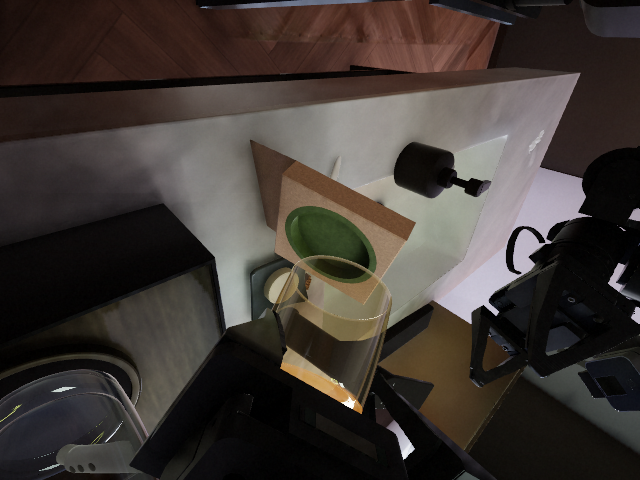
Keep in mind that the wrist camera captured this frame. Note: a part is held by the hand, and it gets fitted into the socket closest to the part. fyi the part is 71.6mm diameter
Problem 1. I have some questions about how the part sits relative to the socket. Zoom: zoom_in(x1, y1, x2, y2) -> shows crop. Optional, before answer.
zoom_in(280, 120, 560, 400)
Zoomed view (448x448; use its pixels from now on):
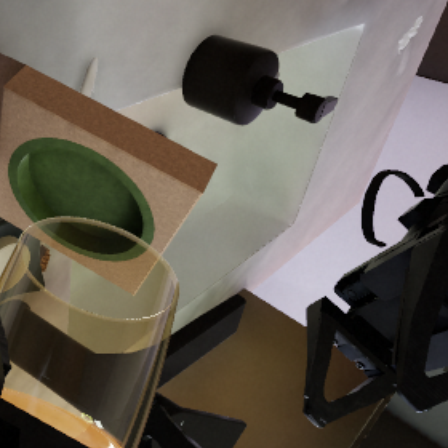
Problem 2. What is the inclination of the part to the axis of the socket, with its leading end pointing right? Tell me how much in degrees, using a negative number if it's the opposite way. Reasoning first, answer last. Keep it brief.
Leading end at [95, 273]
50 mm back along its center line: [55, 382]
If it were straight, that would be at [35, 373]
The difference has a component of 21.6 px right
At about 2.76 px/mm, that's 21.6 / 2.76 = 7.8 mm
Its back end leans asin(7.8 / 50) = 9° that way, so its leading end points left
=> -9
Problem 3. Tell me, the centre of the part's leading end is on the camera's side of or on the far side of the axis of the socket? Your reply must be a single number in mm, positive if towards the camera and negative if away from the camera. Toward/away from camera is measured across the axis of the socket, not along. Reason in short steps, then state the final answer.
Leading end at [95, 273], socket at [77, 204]
Gap along the axis ≈ 39.4 mm
Pushed straight in, it lands at [132, 211]
Its miss has a component of 24.7 px towards the camera
Scale that way ≈ 1.22 px/mm
Offset = 24.7 / 1.22 = 20.2 mm
=> +20.2
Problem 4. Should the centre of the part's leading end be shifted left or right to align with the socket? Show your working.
Leading end at [95, 273], socket at [77, 204]
Gap along the axis ≈ 39.4 mm
Pushed straight in, it lands at [132, 211]
Its miss has a component of 49.9 px right
Scale that way ≈ 2.04 px/mm
Offset = 49.9 / 2.04 = 24.5 mm
=> Left
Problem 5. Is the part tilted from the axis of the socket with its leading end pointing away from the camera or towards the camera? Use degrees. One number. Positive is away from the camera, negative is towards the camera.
+3
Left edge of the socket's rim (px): [18, 166]
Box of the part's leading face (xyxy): [18, 215, 180, 320]
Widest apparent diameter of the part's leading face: 170 px
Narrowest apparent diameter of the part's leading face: 91 px
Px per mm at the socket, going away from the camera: 1.1
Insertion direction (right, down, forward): [0.48, -0.65, 0.59]
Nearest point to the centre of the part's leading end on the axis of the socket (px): [37, 260]
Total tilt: 10 degrees
